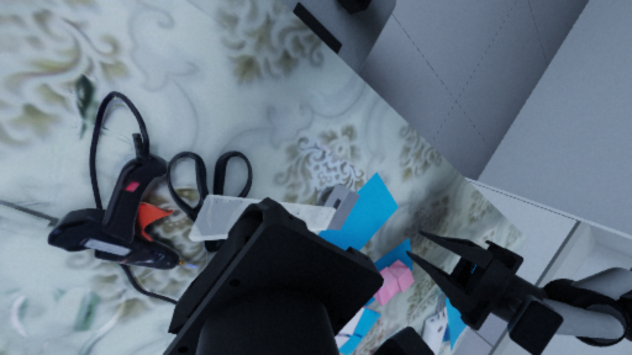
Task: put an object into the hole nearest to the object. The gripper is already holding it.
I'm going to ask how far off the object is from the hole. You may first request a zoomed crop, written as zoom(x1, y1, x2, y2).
zoom(260, 170, 390, 300)
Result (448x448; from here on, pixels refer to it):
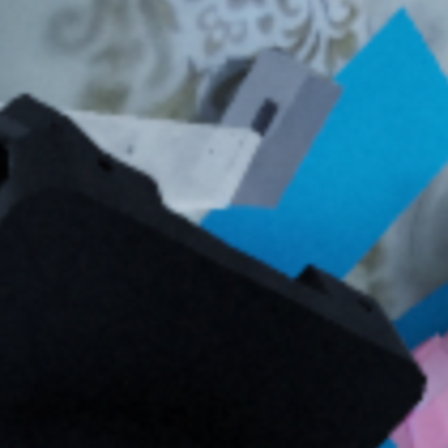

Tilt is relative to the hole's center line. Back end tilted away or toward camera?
toward

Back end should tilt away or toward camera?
away

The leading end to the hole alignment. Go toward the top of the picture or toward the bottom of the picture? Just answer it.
Up

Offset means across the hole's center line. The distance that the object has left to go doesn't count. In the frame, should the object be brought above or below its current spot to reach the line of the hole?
Above

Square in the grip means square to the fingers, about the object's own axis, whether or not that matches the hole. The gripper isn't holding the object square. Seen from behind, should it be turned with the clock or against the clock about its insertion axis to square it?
It should be turned with the clock.

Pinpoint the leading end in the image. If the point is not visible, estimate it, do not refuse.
(239, 169)

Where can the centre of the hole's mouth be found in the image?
(252, 138)

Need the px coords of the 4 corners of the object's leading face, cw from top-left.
(251, 129), (263, 136), (226, 208), (215, 201)

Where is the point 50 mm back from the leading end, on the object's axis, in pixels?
(174, 168)

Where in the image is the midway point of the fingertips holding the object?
(4, 160)

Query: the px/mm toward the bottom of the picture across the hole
2.7

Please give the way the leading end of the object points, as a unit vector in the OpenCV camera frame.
[0.46, 0.15, 0.87]

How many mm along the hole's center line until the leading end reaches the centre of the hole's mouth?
Can't tell exactly from this far: roughly 0 to 12 mm. A closer look would settle it.

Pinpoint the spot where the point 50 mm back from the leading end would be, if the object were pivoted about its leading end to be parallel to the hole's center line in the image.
(167, 159)

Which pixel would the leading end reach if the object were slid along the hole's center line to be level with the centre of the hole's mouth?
(242, 169)
